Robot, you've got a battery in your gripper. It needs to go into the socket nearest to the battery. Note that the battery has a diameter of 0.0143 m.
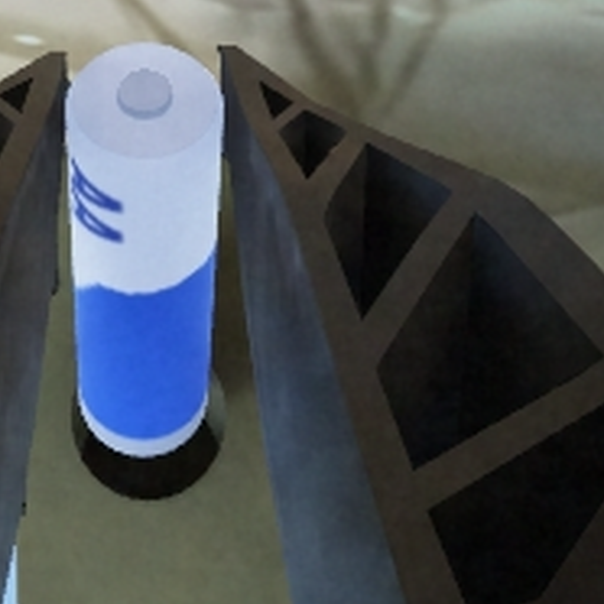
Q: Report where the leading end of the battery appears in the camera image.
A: [143, 395]
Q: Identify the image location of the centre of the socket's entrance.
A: [148, 412]
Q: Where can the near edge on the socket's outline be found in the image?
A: [152, 500]
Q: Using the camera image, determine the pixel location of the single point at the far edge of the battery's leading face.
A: [140, 334]
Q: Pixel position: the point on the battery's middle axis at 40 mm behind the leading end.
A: [144, 162]
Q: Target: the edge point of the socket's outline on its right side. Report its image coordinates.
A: [225, 407]
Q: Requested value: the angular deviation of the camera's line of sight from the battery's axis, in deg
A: 29 degrees
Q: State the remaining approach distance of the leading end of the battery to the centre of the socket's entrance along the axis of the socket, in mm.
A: 5.5 mm
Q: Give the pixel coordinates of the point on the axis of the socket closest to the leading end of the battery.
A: [147, 395]
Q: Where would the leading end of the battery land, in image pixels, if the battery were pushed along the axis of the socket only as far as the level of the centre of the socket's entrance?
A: [144, 412]
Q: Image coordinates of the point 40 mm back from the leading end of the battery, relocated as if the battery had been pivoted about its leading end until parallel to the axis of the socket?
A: [135, 238]
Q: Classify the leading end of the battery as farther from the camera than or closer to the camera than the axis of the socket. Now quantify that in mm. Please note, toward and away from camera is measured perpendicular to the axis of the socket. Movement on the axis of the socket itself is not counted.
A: farther, 0.1 mm
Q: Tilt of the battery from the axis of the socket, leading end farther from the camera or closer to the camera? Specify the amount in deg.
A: closer, 11 degrees
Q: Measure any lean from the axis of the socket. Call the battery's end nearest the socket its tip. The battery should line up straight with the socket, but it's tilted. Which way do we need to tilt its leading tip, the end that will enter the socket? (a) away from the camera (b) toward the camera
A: a
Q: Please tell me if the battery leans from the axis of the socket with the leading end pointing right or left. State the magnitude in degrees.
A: left, 2 degrees
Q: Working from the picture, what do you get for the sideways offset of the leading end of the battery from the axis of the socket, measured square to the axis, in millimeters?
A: 0.5 mm
